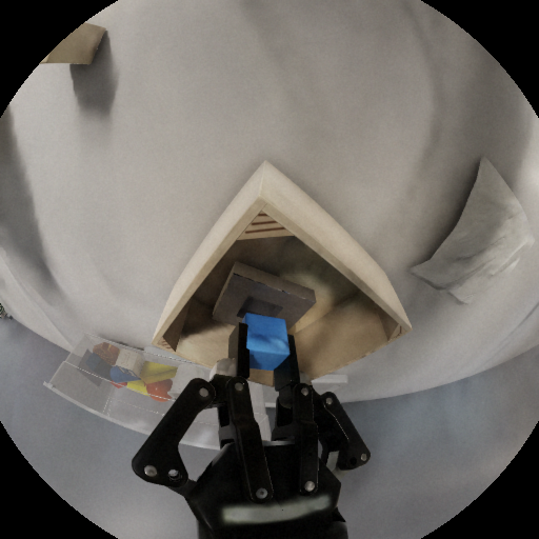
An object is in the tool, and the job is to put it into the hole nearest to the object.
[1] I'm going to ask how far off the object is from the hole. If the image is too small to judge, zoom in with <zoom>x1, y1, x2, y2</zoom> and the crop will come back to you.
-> <zoom>200, 270, 320, 390</zoom>
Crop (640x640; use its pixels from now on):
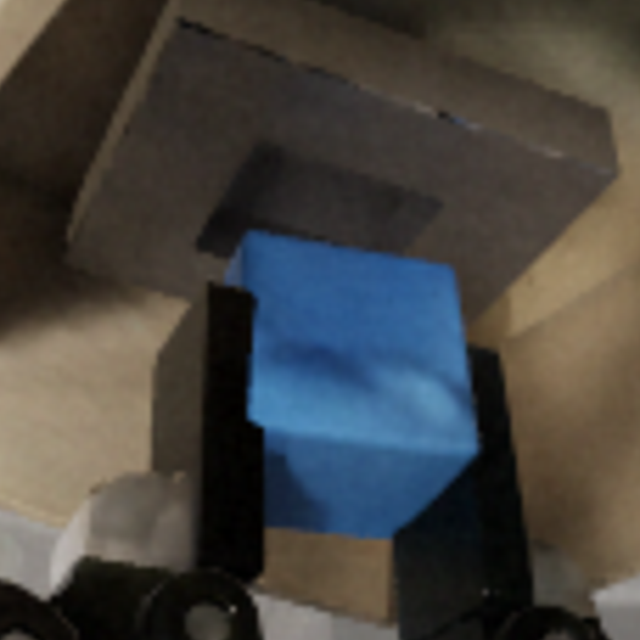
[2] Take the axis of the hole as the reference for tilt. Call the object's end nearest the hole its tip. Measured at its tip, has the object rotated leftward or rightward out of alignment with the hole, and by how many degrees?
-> Leftward, 4.3°
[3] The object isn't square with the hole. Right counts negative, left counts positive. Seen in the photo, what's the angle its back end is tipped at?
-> -4.3°
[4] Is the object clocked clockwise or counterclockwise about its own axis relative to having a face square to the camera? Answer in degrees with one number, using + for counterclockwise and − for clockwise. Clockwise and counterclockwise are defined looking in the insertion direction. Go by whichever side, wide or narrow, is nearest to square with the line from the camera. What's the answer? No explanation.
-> -19.8
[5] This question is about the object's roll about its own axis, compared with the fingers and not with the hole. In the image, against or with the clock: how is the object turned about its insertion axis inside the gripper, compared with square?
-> against the clock
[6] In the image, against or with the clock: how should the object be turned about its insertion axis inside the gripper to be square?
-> with the clock
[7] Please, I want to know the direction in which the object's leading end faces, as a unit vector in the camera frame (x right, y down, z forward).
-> [-0.06, -0.63, 0.77]
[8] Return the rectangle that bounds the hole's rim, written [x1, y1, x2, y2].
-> [190, 139, 447, 299]
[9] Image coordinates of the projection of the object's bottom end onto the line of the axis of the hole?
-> (309, 322)
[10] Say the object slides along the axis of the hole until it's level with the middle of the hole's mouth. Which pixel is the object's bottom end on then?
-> (325, 205)
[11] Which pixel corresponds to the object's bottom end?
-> (320, 302)
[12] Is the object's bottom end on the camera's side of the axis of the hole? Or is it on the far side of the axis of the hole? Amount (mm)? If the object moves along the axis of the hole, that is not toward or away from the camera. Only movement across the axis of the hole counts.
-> 5.1 mm to the camera's side
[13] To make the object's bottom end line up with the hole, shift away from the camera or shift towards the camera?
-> away
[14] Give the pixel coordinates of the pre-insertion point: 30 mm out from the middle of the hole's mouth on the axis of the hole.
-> (305, 397)
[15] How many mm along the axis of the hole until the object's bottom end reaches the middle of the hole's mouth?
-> 17.6 mm
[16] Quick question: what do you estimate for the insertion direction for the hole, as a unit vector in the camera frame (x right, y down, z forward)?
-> [0.01, -0.65, 0.76]
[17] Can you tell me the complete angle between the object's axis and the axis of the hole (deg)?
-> 4.4
